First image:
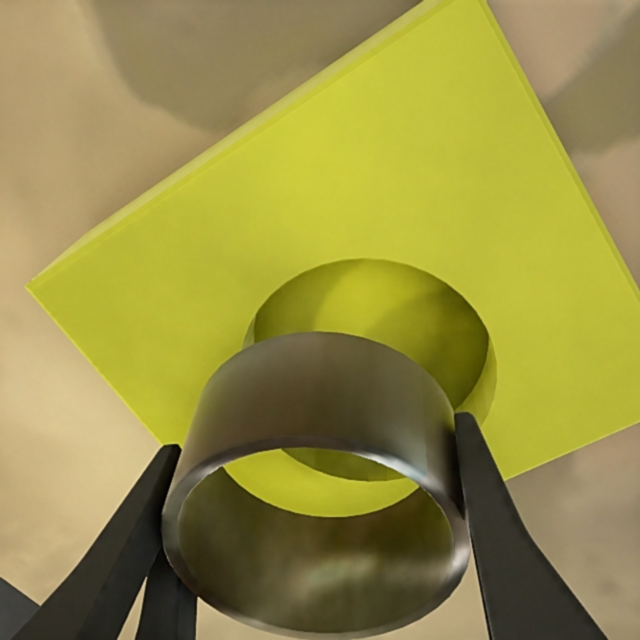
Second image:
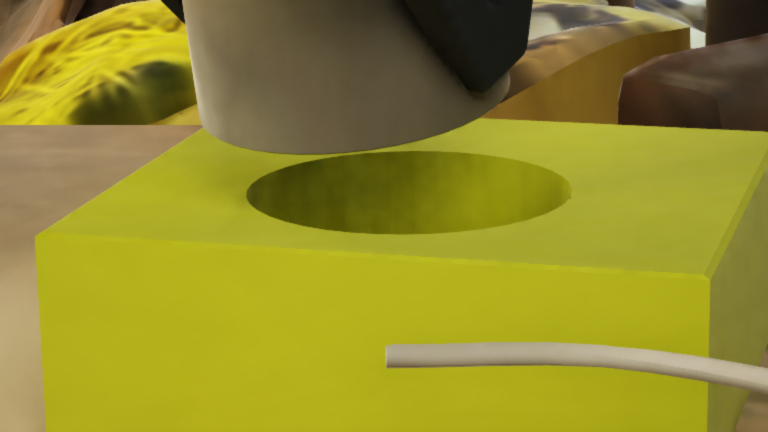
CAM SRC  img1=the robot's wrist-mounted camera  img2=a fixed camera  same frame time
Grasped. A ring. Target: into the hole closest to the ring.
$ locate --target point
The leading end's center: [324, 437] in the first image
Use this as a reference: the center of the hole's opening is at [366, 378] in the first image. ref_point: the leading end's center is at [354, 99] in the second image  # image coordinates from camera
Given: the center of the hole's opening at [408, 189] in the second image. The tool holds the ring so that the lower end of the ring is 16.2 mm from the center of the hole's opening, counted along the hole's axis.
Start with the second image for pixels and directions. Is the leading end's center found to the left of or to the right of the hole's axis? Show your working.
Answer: Leading end at [354, 99], hole at [408, 189]
Gap along the axis ≈ 16.2 mm
Pushed straight in, it lands at [356, 187]
Its miss has a component of 52.3 px to the left
Scale that way ≈ 5.57 px/mm
Offset = 52.3 / 5.57 = 9.4 mm
Final answer: Left

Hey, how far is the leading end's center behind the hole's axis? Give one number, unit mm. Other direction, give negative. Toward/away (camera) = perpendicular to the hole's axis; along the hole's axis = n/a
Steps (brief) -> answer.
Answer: The second image: leading end at [354, 99], hole at [408, 189]
The first image: leading end at [324, 437], hole at [366, 378]
Let g be the gap along the axis, d the offset away from the second image's camera, and s the offset to the right in the second image
s ≈ -9.4 mm
In the second image it looks 16.3 mm out along the axis: 0.97 g + 0.26 d = 16.3
In the first image it looks -7.7 mm across the axis (right is positive): -0.8 d + 0.61 s = -7.7
Solving: g = 16.1 mm, d = 2.5 mm
Final answer: 2.5

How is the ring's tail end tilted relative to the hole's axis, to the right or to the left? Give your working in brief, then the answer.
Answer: Leading end at [354, 99]
10 mm back along its center line: [348, 46]
If it were straight, that would be at [353, 44]
The difference has a component of 5.2 px to the left
At about 5.66 px/mm, that's 5.2 / 5.66 = 0.9 mm
Its tail end leans asin(0.9 / 10) = 5° that way, so its leading end points to the right
Final answer: Left

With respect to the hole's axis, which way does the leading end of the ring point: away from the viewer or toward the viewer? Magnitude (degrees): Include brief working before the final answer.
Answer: If it were straight, the ring would be seen about 78° from end-on
It's seen about 71° from end-on
Its tail end leans 78 - 71 = 7° toward the viewer, so its leading end points away from the viewer
Final answer: 7 degrees away
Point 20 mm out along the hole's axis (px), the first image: [361, 427]
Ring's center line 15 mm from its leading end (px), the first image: [319, 490]
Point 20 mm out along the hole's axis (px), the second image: [407, 80]
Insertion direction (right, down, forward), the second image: [0.02, 0.96, 0.27]
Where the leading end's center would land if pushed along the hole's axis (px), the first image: [331, 397]

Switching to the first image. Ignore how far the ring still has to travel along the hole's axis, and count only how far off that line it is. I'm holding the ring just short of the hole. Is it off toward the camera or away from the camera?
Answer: It's off away from the camera.

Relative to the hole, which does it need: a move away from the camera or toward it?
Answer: toward
